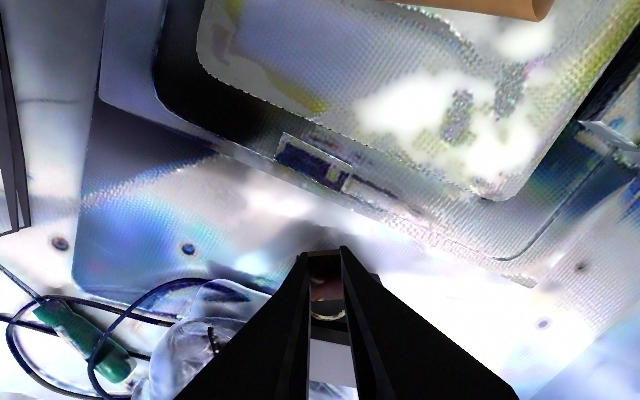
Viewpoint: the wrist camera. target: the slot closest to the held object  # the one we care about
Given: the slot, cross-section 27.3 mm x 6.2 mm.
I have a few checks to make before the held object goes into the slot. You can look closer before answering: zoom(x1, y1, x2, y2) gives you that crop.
zoom(280, 220, 420, 360)
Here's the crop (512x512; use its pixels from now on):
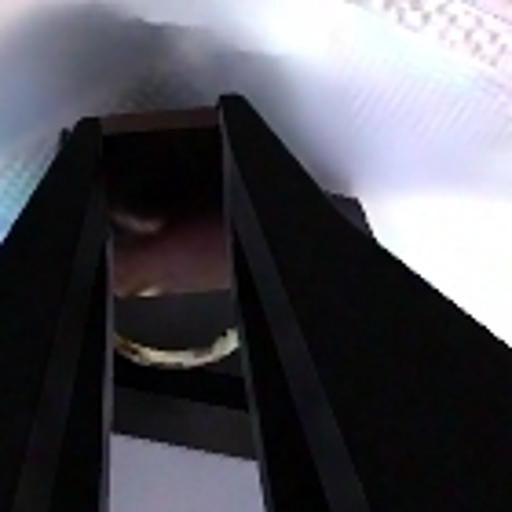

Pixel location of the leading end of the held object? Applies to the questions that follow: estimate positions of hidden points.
(179, 365)

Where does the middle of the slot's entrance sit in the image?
(173, 379)

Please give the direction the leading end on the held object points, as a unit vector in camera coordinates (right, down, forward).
[0.07, 0.88, 0.47]

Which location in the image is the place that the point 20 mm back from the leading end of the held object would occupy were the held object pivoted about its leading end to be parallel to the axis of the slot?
(222, 260)

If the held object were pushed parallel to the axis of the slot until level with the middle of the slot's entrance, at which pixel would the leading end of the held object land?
(173, 380)

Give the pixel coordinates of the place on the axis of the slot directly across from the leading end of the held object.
(179, 364)

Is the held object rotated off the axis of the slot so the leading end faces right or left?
right

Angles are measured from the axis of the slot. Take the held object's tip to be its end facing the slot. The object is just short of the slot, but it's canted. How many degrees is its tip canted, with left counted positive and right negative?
-16°

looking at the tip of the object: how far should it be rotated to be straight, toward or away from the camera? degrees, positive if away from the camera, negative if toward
-15°

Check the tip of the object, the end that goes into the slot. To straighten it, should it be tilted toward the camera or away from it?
Toward the camera

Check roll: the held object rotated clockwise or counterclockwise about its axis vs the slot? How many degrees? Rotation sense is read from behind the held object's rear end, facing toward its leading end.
1 degree counterclockwise
